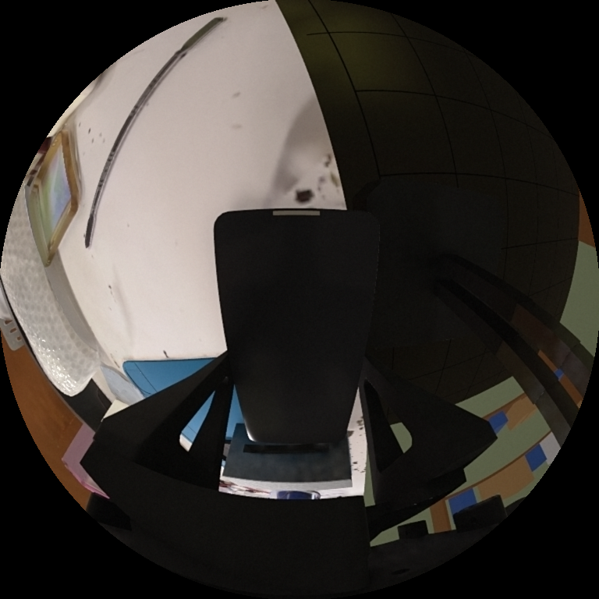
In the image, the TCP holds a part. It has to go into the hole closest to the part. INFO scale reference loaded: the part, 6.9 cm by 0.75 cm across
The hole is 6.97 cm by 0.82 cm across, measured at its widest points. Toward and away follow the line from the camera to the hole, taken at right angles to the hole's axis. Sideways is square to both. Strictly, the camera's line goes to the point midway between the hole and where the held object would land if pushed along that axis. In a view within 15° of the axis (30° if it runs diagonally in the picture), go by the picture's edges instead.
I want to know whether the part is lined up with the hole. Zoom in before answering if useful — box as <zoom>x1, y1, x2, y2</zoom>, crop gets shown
<zoom>80, 120, 440, 480</zoom>
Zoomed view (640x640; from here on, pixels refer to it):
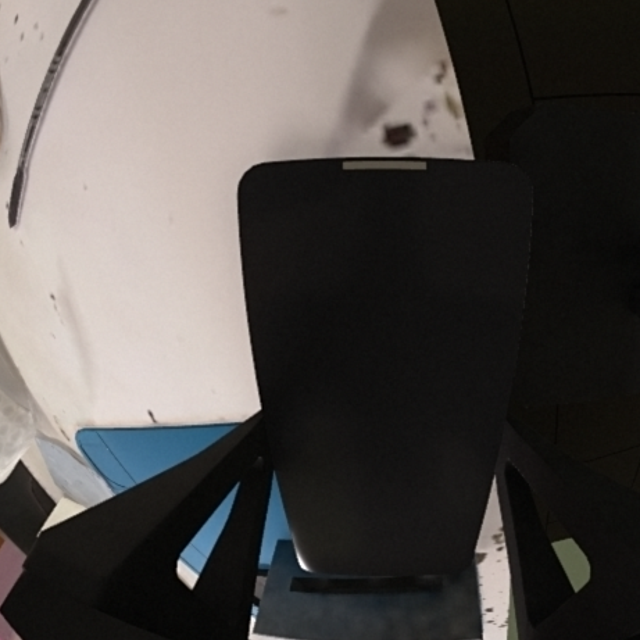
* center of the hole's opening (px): (362,586)
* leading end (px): (385,569)
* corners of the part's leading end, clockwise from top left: (310,559), (460,559), (462,573), (308,573)
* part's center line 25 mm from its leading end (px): (385,535)
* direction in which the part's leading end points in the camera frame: [0.00, 0.94, 0.33]
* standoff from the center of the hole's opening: 10.3 mm
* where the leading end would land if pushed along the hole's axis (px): (391,578)
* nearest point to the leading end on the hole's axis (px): (355,577)
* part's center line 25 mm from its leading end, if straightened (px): (368,542)
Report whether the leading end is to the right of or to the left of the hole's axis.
right
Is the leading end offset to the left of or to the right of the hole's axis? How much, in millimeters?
12.4 mm right
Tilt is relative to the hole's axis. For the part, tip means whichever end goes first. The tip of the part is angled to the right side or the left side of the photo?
It is angled to the left side.
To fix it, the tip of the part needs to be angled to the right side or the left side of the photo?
It needs to be angled to the right side.
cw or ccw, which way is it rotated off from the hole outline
ccw
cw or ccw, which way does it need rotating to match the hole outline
cw
